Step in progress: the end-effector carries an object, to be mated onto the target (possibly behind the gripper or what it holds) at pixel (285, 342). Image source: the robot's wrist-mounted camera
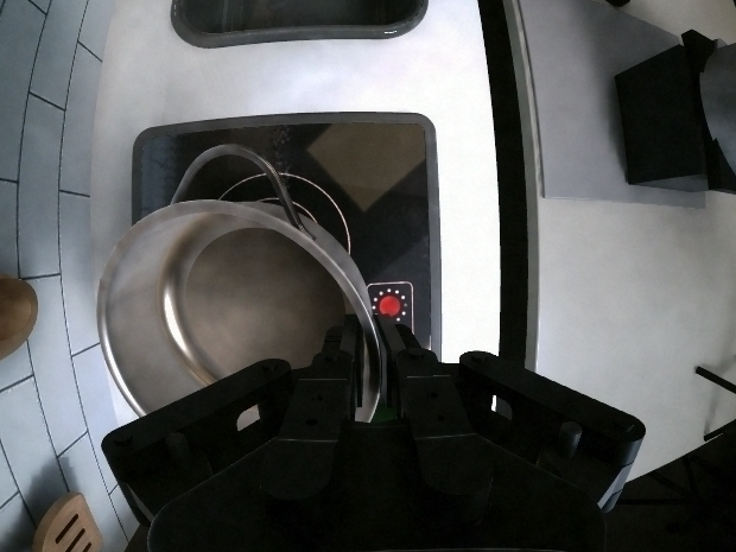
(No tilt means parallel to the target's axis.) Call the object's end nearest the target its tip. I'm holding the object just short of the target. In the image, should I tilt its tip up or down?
Down

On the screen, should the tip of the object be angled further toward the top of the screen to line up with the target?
No

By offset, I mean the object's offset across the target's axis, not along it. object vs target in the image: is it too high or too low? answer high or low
high

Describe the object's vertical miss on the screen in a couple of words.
Too far up

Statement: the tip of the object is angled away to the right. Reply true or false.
true

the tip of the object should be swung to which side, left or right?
left

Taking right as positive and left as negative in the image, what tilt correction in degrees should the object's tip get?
-10°

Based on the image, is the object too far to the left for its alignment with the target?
Yes

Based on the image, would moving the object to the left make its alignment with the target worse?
Yes

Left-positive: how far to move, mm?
-7.3 mm
